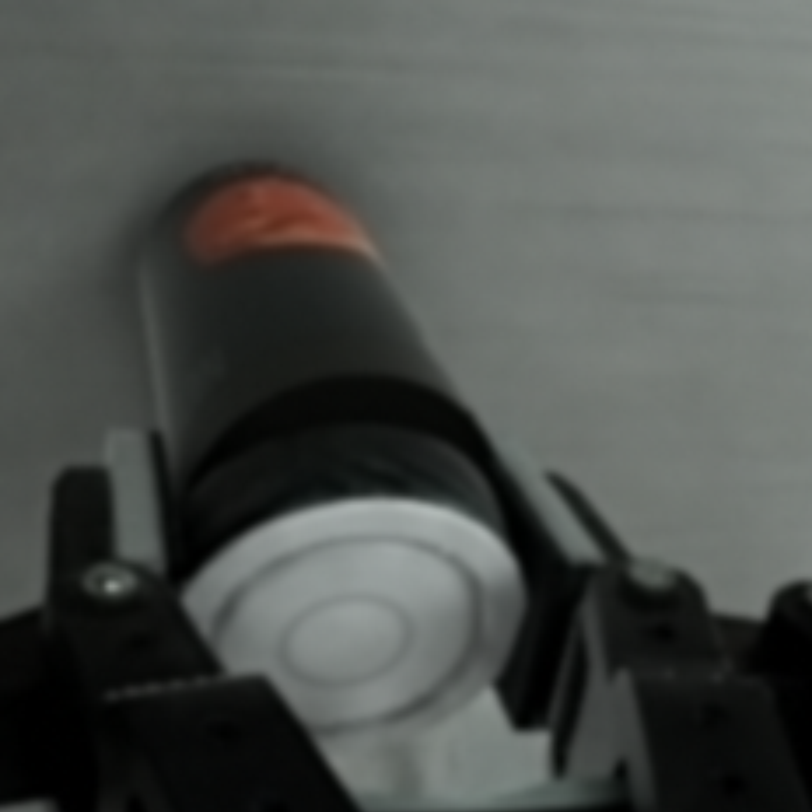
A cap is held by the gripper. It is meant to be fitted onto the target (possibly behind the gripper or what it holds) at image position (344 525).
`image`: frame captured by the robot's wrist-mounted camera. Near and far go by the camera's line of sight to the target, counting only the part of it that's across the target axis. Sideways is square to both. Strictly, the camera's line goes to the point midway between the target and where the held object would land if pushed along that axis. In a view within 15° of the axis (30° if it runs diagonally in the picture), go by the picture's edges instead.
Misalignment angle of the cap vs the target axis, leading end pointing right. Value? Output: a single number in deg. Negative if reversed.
4
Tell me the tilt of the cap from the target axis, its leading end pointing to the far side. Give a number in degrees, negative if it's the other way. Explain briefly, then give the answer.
If it were straight, the cap would be seen about 35° from end-on
It's seen about 45° from end-on
Its tail end leans 45 - 35 = 10° to the far side, so its leading end points to the near side
Answer: -10
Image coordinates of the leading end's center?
(329, 561)
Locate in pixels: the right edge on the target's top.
(502, 467)
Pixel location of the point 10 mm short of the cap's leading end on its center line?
(342, 624)
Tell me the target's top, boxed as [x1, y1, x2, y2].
[178, 372, 504, 660]
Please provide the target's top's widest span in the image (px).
333
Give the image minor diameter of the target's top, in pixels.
275
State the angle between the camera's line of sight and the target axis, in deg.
34
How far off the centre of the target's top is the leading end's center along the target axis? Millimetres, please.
6.6 mm
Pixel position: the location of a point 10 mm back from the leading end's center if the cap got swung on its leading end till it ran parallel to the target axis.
(345, 611)
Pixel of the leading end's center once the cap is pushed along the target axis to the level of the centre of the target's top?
(320, 531)
